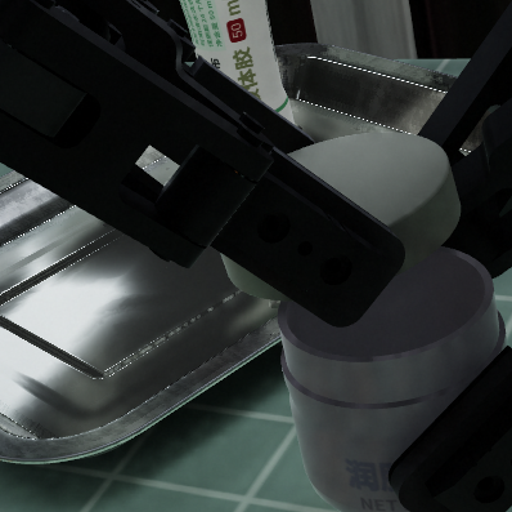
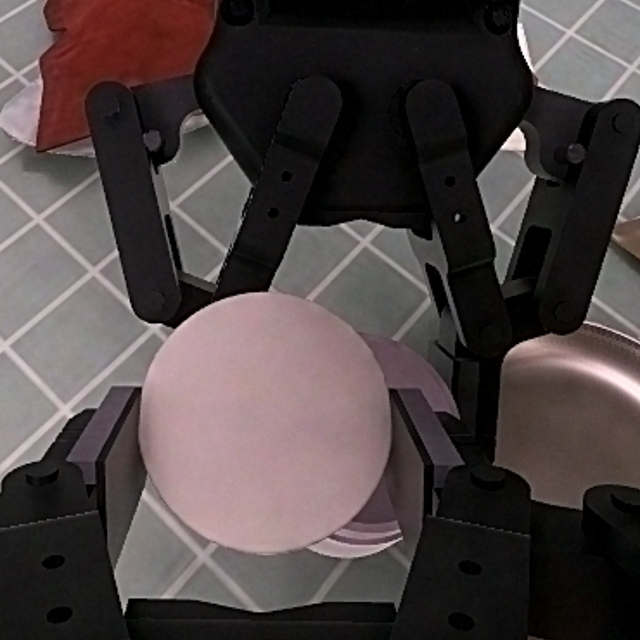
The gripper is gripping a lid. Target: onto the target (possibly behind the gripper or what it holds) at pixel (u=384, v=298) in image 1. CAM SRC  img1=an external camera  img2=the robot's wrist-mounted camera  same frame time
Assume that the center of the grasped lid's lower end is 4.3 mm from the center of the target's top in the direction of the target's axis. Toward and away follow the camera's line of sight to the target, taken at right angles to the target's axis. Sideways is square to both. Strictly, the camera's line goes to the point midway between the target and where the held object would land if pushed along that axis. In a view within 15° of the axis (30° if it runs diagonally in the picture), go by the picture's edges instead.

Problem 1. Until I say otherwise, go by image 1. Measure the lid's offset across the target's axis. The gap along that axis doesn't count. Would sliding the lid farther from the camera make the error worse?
Yes
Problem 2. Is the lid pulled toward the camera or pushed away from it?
pushed
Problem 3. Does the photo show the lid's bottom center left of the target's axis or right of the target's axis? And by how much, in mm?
6 mm left
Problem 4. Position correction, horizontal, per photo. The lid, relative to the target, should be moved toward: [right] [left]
Right
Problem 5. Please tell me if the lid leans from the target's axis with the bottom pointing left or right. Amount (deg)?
5° right
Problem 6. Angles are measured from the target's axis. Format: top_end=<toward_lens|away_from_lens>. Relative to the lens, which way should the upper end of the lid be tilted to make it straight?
top_end=toward_lens
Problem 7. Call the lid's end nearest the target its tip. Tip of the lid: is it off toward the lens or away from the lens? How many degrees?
Toward the lens, 3°
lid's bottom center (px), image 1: (342, 235)
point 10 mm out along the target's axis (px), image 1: (376, 257)
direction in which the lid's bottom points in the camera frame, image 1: [0.28, 0.84, 0.46]
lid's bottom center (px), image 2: (265, 421)
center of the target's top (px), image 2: (363, 424)
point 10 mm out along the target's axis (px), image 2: (371, 412)
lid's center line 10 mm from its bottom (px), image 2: (264, 412)
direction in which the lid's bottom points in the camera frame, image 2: [0.03, 0.45, 0.89]
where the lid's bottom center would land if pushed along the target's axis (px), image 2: (263, 426)
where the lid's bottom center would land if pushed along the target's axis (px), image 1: (346, 252)
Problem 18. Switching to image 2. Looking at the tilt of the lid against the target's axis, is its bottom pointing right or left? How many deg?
1° right
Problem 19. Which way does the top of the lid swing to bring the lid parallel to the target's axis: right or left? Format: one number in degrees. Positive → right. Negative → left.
1
